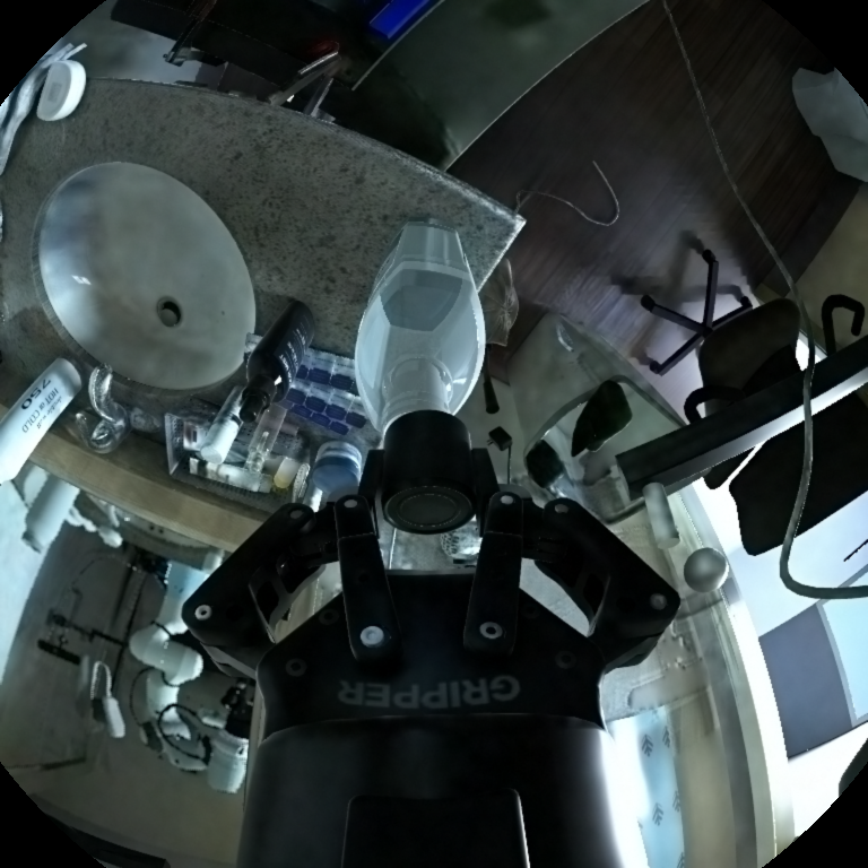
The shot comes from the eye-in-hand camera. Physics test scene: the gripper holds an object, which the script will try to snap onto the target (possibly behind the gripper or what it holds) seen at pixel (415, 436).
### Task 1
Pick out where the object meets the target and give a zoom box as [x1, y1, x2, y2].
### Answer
[330, 350, 490, 510]
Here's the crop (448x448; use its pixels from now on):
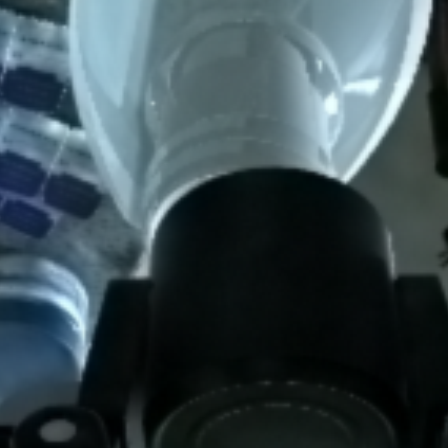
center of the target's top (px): [239, 242]
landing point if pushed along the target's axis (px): [270, 235]
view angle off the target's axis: 43.8°
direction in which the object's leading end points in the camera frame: [-0.02, -0.71, 0.71]
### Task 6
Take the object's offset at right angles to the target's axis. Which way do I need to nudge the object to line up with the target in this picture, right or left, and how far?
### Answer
Left, 6 mm
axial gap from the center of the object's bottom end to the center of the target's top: 5 mm
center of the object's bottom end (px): [271, 255]
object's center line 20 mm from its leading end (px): [272, 345]
